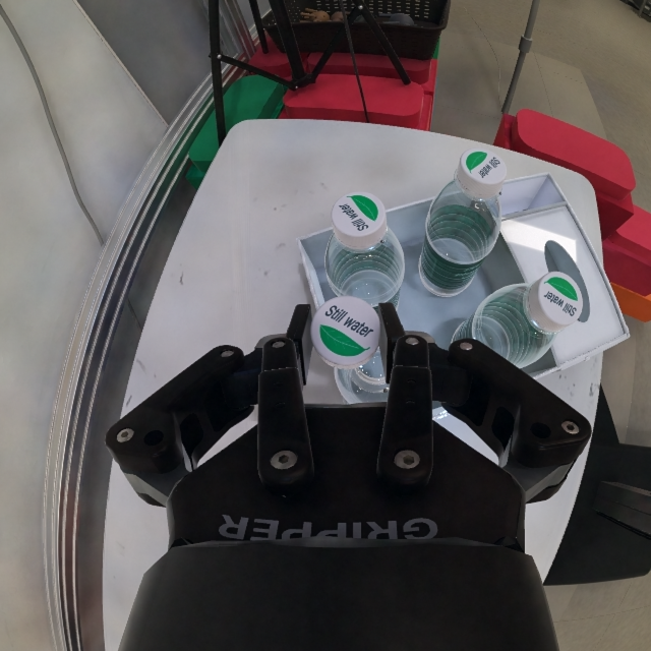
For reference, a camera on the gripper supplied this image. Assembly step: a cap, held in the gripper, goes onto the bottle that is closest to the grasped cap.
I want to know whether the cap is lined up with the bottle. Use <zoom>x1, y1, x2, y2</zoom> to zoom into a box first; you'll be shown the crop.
<zoom>270, 260, 450, 440</zoom>
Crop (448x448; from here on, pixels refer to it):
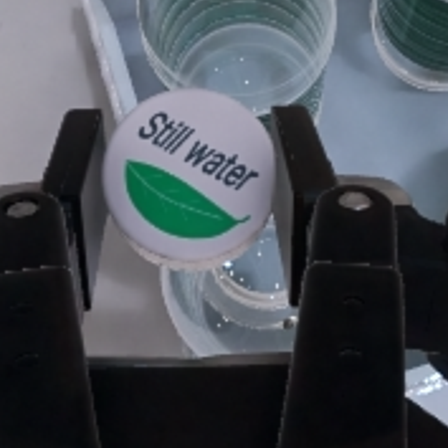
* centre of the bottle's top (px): (267, 238)
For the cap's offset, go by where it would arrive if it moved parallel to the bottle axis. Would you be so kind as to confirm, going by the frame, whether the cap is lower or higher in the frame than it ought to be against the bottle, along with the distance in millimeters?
Higher, 9.7 mm
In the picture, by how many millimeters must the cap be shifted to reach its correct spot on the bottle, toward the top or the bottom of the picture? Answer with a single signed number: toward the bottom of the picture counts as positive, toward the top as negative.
+9.7 mm
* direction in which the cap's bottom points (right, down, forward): [0.07, 0.21, 0.98]
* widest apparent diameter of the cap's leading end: 168 px
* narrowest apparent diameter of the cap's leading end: 164 px
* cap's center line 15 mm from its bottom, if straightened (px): (182, 170)
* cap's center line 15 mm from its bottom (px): (189, 172)
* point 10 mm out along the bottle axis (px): (266, 231)
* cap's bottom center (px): (190, 187)
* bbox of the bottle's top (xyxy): [203, 176, 330, 302]
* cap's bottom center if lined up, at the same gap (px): (266, 234)
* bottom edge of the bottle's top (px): (268, 303)
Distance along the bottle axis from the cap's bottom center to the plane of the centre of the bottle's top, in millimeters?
Can't tell exactly when looking along the axis: about 1 to 18 mm. A side view would help.
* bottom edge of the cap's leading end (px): (191, 271)
